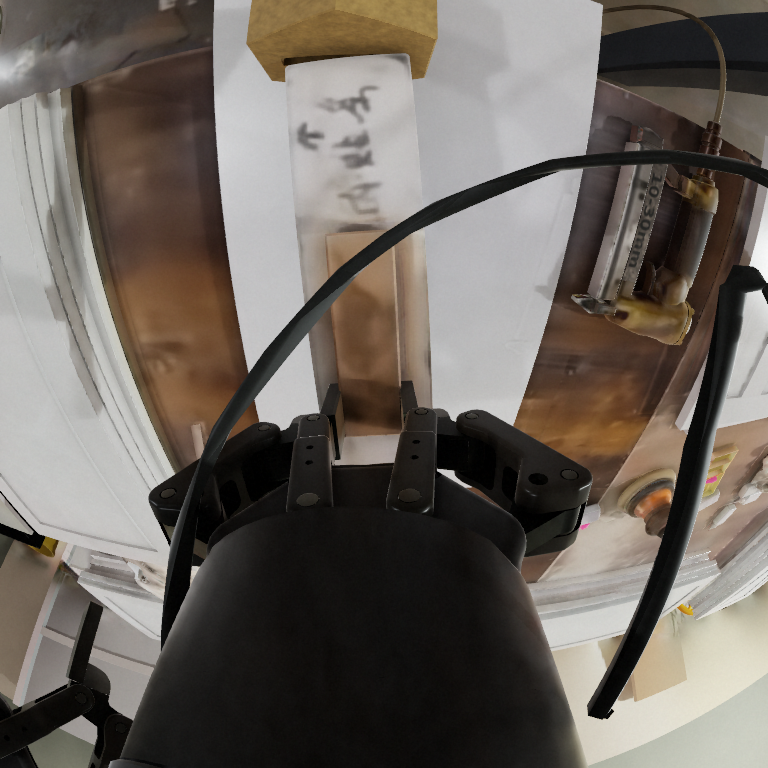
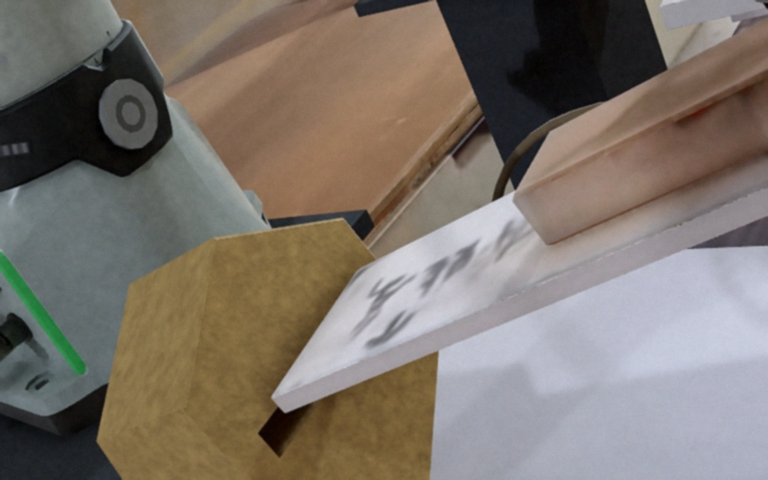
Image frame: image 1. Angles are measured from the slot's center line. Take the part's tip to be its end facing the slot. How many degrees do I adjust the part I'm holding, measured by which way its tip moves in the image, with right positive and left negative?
5°

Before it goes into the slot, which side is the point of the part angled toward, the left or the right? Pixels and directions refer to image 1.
It's angled toward the left.

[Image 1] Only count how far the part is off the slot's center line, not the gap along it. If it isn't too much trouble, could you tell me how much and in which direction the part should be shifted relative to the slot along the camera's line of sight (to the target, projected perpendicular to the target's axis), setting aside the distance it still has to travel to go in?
8.6 mm away from the camera

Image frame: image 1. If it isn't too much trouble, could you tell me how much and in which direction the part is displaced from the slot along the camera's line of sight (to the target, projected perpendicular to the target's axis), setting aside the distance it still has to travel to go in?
8.6 mm toward the camera

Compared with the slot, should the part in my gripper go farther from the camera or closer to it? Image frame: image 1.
It should go farther from the camera.

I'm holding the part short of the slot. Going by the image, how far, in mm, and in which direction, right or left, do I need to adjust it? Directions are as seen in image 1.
1.5 mm, left
